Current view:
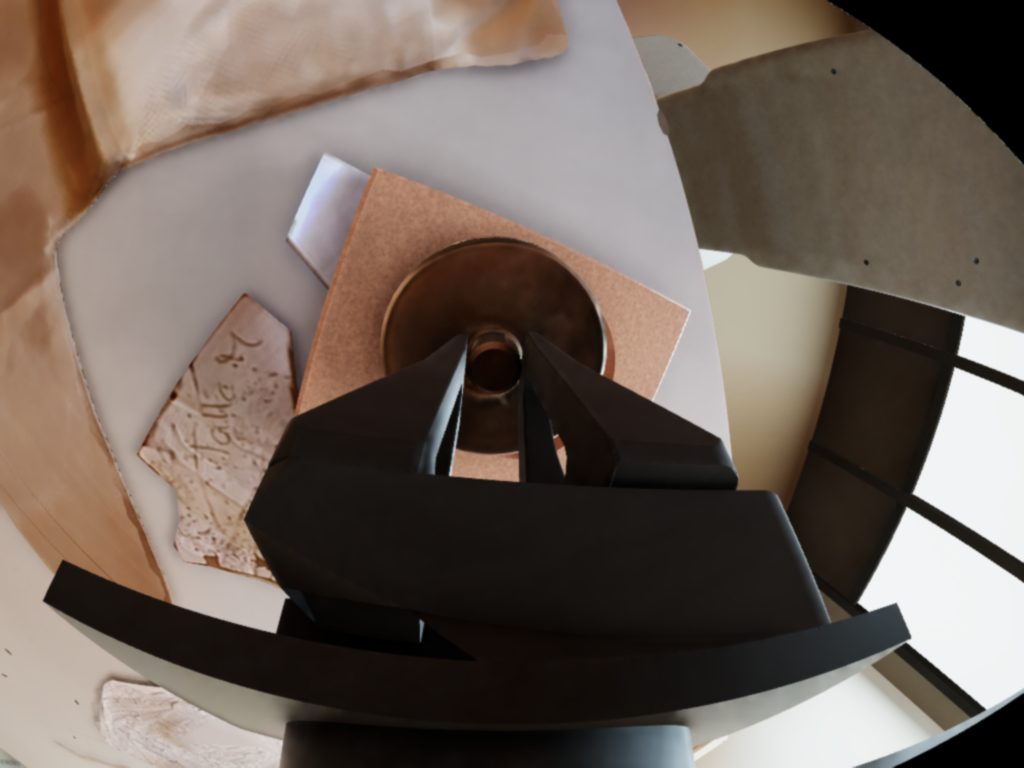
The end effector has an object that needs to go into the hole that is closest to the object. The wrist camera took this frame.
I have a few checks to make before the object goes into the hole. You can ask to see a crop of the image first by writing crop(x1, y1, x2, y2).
crop(180, 110, 640, 570)
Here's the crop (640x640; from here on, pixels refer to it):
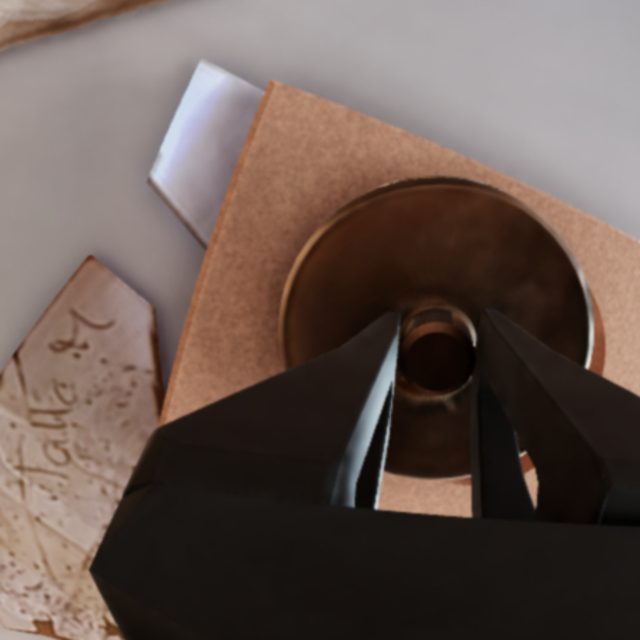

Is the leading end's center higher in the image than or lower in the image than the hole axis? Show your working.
Leading end at x=436, y=324, hole at x=493, y=369
Gap along the axis ≈ 11.5 mm
Pushed straight in, it lands at x=423, y=313
Its miss has a component of 62.3 px toward the top of the picture
Scale that way ≈ 3.72 px/mm
Offset = 62.3 / 3.72 = 16.7 mm
Answer: Higher

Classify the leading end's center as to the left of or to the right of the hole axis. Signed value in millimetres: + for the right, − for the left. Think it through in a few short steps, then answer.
Leading end at x=436, y=324, hole at x=493, y=369
Gap along the axis ≈ 11.5 mm
Pushed straight in, it lands at x=423, y=313
Its miss has a component of 70.6 px to the left
Scale that way ≈ 3.68 px/mm
Offset = 70.6 / 3.68 = 19.2 mm
Answer: -19.2

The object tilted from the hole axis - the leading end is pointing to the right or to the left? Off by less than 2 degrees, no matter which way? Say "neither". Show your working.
Leading end at x=436, y=324
20 mm back along its center line: x=436, y=350
If it were straight, that would be at x=463, y=346
The difference has a component of 26.0 px to the left
At about 4.7 px/mm, that's 26.0 / 4.7 = 5.5 mm
Its tail end leans asin(5.5 / 20) = 16° that way, so its leading end points to the right
Answer: Right

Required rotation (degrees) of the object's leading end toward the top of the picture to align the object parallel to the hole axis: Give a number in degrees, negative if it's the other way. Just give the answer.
-1

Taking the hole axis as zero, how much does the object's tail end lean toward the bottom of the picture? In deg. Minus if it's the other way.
1

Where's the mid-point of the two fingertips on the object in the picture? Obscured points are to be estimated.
x=437, y=337

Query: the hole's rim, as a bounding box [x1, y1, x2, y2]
[364, 238, 604, 484]

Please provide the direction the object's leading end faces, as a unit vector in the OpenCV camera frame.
[-0.05, -0.35, 0.93]

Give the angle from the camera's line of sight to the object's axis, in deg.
15

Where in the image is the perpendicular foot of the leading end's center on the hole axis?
x=510, y=382
